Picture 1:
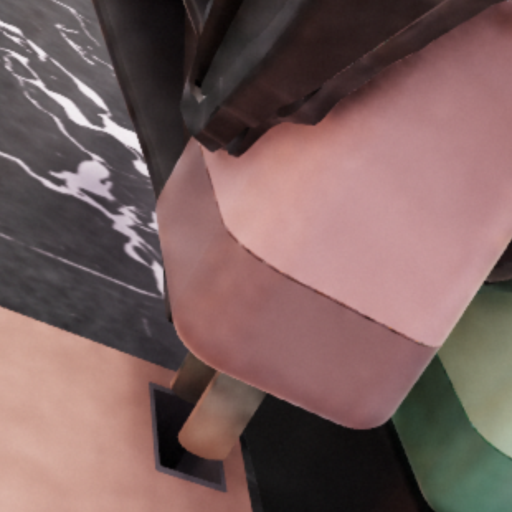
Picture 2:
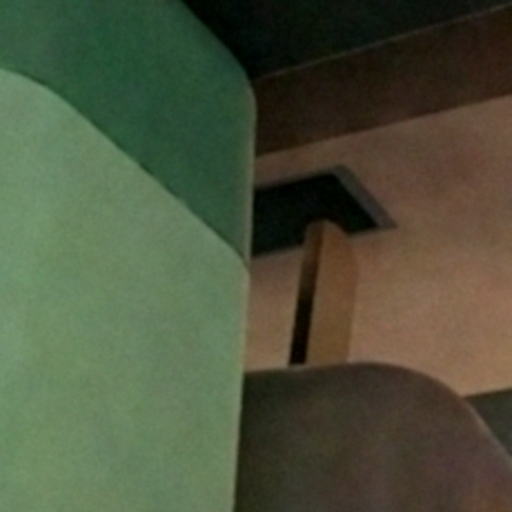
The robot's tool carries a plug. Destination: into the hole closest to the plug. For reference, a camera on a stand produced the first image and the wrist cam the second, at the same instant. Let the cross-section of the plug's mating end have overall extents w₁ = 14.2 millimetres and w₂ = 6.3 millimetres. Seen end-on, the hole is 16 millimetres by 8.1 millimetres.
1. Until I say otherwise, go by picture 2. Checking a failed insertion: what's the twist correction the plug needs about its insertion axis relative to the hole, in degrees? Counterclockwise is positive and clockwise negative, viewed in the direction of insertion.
2°

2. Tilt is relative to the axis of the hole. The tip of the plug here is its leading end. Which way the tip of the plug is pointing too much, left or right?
It points too much to the right.
